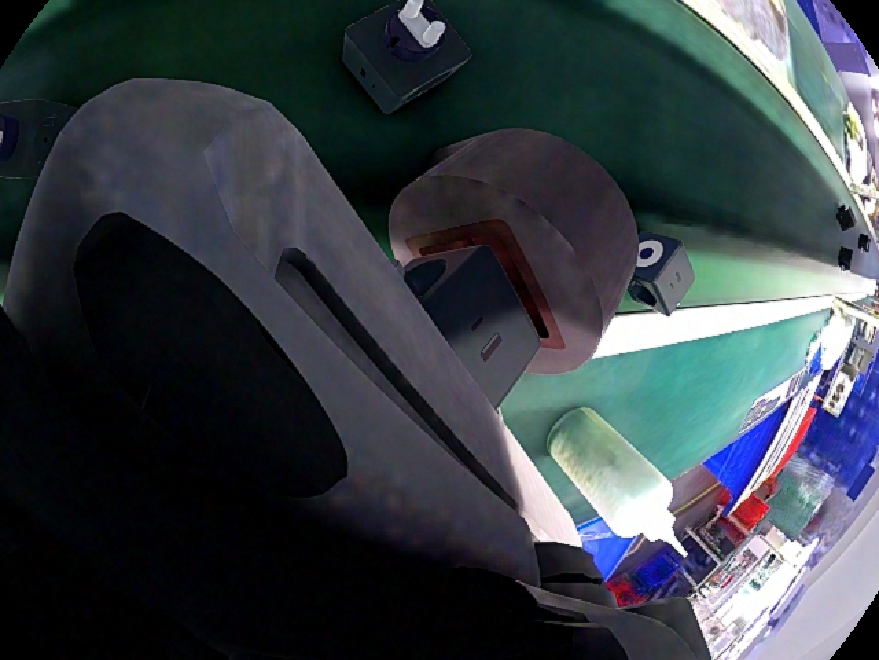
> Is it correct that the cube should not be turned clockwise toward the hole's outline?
No
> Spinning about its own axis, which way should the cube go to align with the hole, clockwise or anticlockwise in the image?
It should go clockwise.
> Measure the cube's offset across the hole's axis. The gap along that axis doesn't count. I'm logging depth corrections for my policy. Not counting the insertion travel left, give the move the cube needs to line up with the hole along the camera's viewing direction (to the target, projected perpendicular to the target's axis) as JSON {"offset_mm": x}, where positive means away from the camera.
{"offset_mm": -2.3}
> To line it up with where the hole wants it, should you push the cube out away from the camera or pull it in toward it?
Pull in
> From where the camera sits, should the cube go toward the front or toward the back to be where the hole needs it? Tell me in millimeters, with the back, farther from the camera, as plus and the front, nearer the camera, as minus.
-2.3 mm
